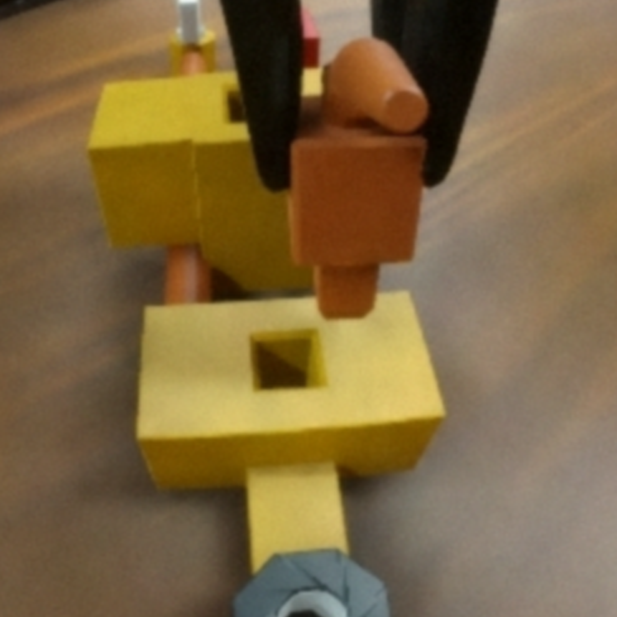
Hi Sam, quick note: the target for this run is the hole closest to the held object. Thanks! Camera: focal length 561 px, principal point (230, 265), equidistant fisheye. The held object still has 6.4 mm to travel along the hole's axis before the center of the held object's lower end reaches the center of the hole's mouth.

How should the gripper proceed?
Tilt the held object's back end 4° right and 8° towards the camera, pivoting on its leading end. Twist it 4° counterclockwise, as seen from its back end. Move the held object 7.0 mm left and 6.0 mm towards the camera. Then push it straight in.
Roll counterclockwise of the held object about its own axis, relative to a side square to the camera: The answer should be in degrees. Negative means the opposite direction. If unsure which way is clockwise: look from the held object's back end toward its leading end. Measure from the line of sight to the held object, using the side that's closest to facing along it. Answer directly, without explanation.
9
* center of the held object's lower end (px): (342, 307)
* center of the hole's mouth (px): (287, 359)
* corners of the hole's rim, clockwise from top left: (252, 335), (314, 331), (323, 384), (257, 389)
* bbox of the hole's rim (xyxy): [252, 331, 323, 389]
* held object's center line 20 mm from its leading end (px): (348, 187)
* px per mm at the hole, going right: 6.7
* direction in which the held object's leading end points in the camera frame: [0.08, 0.79, 0.60]
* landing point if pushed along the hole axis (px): (337, 333)
